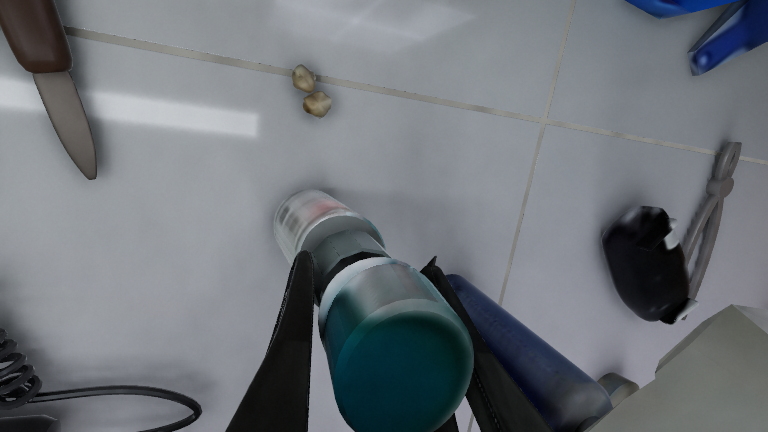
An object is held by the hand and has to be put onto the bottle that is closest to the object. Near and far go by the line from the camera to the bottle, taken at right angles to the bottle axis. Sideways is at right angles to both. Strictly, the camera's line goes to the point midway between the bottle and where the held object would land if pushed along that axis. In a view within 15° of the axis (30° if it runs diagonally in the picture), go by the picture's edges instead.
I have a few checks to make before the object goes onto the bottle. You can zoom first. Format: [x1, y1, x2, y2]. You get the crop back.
[280, 222, 490, 432]
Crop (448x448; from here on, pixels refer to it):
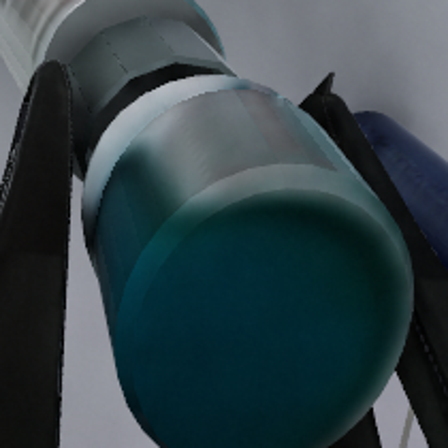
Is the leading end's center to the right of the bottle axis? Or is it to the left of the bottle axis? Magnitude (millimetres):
1.1 mm left
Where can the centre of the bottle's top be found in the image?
x=174, y=145
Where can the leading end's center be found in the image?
x=210, y=218
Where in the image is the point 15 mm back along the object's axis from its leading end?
x=235, y=292
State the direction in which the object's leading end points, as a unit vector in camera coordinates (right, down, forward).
[-0.22, -0.30, 0.93]
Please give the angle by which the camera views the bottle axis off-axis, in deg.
33
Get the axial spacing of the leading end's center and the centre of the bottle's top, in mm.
19.5
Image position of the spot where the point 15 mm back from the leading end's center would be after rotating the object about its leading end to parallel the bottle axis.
x=251, y=287
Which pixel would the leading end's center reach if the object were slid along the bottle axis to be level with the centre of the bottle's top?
x=170, y=151
